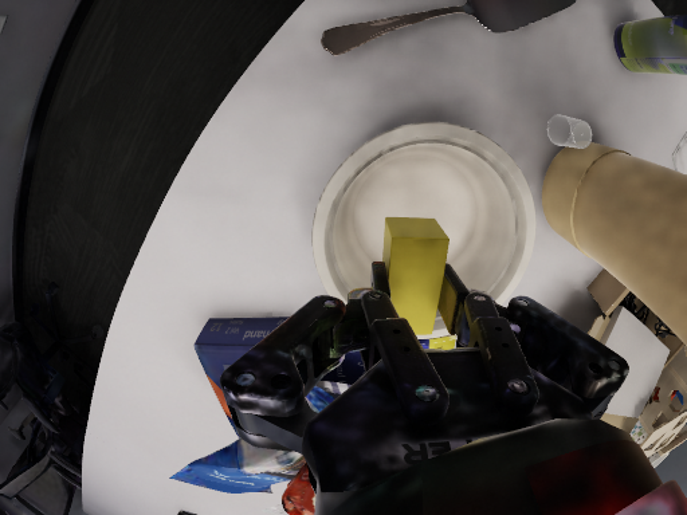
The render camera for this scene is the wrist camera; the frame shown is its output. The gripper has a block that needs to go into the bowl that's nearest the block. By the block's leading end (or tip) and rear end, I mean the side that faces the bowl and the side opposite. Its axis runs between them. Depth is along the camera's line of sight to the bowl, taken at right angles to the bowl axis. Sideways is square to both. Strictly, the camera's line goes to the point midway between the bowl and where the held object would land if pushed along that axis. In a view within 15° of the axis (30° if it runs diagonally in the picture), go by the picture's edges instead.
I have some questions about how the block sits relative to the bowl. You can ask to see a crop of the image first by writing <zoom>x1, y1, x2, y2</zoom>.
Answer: <zoom>170, 60, 570, 460</zoom>
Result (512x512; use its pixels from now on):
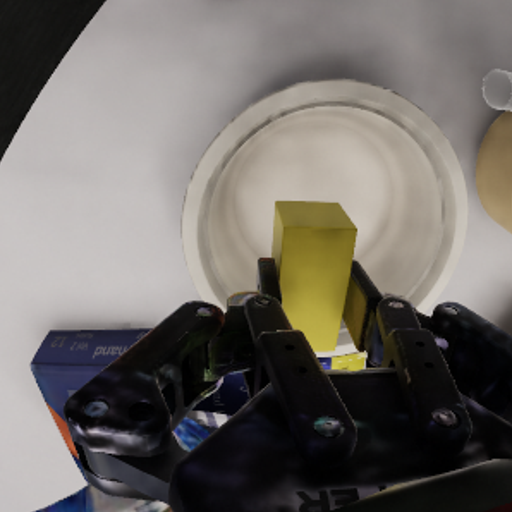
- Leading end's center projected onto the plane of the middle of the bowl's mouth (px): (294, 240)
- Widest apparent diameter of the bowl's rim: 265 px
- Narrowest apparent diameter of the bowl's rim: 240 px
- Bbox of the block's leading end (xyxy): [266, 199, 339, 314]
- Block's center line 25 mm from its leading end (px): (311, 290)
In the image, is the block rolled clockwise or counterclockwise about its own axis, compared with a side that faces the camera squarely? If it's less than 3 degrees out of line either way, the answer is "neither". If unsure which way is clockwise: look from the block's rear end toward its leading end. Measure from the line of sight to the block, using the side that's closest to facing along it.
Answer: Clockwise
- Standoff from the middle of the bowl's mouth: 23 mm
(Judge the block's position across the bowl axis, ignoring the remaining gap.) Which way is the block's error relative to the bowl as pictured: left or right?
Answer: Left
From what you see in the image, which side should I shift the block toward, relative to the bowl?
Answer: The right
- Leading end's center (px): (301, 261)
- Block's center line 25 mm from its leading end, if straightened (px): (310, 290)
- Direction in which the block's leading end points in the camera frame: [0.02, -0.44, 0.90]
